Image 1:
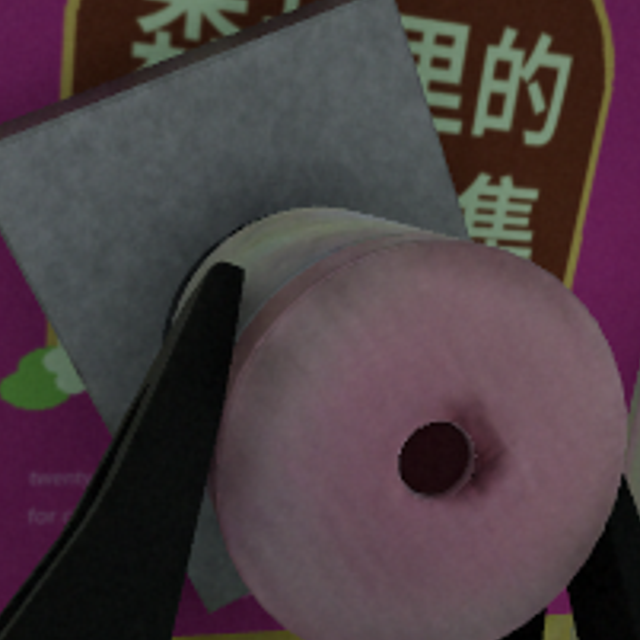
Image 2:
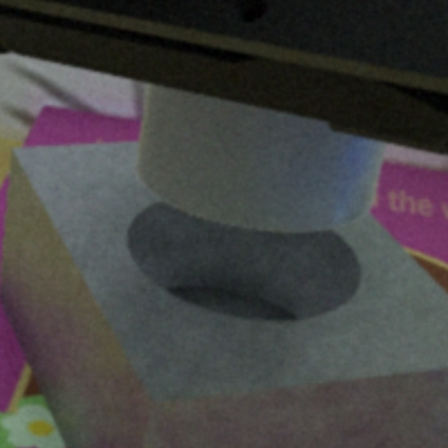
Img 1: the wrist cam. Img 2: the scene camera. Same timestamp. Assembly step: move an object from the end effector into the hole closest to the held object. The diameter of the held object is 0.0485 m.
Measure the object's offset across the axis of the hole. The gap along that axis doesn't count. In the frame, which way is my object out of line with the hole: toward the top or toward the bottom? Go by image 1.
top

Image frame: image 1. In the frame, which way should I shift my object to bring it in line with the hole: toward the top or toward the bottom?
bottom

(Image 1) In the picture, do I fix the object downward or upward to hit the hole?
Fix it downward in the picture.

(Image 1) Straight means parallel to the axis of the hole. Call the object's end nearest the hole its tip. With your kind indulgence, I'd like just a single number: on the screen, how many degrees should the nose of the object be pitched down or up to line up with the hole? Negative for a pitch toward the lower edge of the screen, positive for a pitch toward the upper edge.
+7°

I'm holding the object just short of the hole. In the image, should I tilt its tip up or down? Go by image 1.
Up
